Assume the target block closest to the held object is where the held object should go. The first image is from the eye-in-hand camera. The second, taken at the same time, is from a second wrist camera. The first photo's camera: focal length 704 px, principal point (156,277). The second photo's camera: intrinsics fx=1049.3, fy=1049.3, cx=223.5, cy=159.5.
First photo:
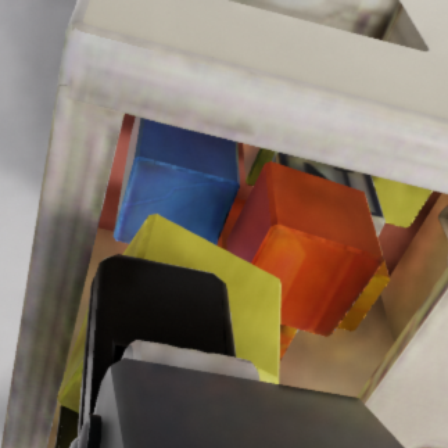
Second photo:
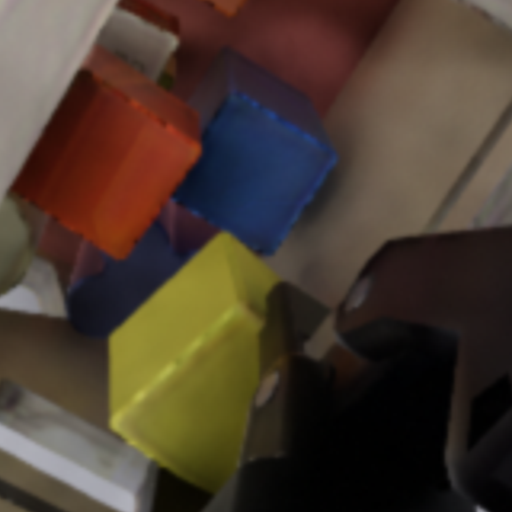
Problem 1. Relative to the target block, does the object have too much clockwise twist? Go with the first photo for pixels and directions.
Yes.
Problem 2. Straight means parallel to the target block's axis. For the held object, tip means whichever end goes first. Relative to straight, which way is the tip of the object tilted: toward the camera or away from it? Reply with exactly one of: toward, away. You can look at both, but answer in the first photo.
away
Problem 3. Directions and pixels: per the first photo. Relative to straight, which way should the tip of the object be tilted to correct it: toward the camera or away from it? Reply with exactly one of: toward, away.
toward
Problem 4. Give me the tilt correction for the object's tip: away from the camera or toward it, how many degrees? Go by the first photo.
Toward the camera, 2°
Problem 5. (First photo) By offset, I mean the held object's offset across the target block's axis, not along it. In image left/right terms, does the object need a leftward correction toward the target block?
Yes
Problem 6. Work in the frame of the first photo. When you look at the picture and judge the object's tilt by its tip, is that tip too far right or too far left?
The tip is too far right.
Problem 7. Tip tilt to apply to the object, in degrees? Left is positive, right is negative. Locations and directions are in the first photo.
+5°
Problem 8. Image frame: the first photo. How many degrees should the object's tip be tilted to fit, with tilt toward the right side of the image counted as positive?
-5°
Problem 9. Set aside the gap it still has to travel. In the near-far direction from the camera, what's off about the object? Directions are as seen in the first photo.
It's too near the camera.
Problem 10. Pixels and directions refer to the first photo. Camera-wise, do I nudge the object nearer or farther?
farther
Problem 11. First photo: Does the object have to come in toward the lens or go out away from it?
out
